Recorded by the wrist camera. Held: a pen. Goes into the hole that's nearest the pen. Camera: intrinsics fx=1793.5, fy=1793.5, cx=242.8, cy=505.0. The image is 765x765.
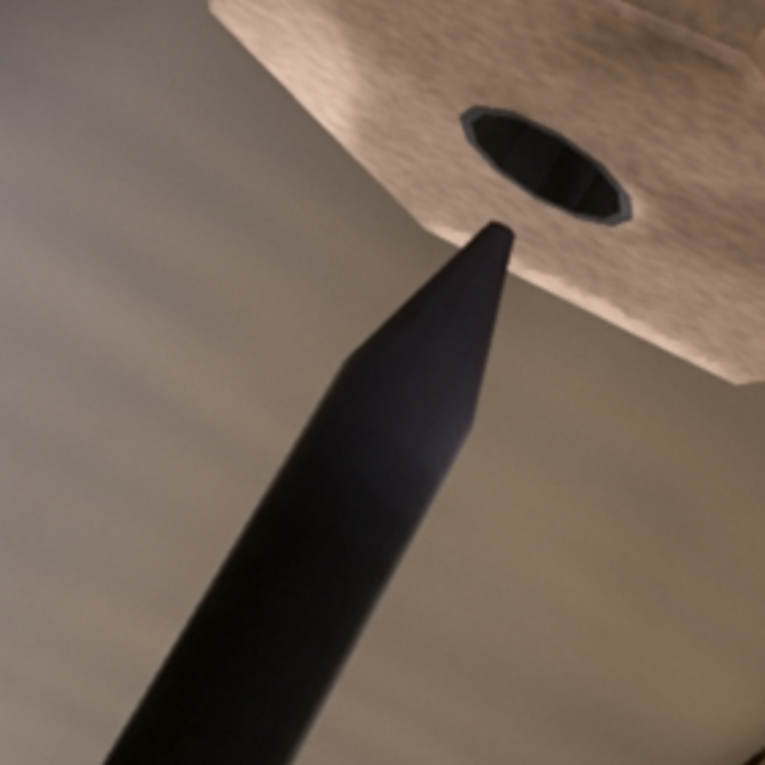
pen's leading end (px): x=501, y=229
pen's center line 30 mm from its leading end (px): x=269, y=638
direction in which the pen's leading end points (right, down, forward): [0.49, -0.84, 0.23]
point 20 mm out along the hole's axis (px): x=381, y=425
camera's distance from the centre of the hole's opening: 12.0 cm
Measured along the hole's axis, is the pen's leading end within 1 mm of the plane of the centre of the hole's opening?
no
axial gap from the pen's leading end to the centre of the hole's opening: 5.8 mm
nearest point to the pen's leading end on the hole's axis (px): x=498, y=241
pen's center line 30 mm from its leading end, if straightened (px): x=245, y=632
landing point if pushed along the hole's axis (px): x=549, y=153
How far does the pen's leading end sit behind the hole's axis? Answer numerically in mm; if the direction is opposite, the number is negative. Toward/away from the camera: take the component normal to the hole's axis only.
-2.5
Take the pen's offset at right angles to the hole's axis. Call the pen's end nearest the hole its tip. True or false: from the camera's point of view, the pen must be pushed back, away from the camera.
True
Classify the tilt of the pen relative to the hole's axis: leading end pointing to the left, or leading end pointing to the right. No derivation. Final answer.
left
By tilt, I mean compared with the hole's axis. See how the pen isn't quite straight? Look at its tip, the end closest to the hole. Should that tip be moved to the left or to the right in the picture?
Right
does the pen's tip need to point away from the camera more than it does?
no
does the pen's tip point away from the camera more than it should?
yes
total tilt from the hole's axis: 8.4 degrees
